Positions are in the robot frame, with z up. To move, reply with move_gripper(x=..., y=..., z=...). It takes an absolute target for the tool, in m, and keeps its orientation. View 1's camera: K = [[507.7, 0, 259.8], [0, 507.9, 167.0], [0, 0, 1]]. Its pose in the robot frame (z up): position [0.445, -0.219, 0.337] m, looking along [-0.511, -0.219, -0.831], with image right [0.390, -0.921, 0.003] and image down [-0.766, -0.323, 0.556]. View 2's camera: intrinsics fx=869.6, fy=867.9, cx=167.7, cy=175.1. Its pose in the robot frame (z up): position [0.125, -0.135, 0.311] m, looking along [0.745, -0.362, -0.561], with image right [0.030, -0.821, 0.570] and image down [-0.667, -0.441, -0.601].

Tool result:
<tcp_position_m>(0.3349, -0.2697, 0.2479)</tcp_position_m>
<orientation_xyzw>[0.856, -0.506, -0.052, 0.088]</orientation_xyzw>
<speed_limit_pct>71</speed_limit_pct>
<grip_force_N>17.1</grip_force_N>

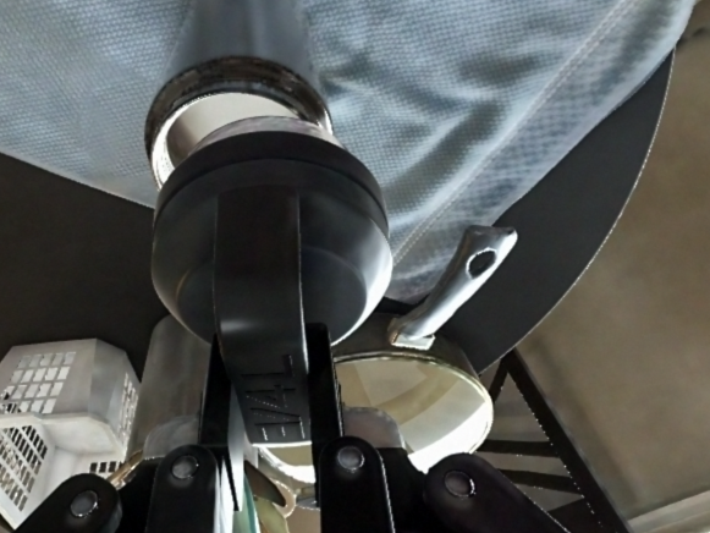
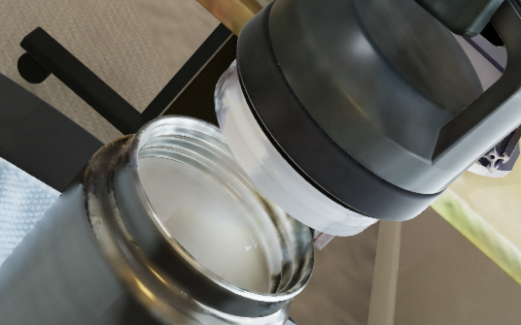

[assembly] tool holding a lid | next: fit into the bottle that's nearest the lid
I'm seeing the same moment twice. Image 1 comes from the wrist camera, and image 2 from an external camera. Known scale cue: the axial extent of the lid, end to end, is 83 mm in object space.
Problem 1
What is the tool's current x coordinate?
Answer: 0.3349
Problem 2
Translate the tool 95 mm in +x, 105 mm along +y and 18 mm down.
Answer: move_gripper(x=0.4299, y=-0.1647, z=0.2299)
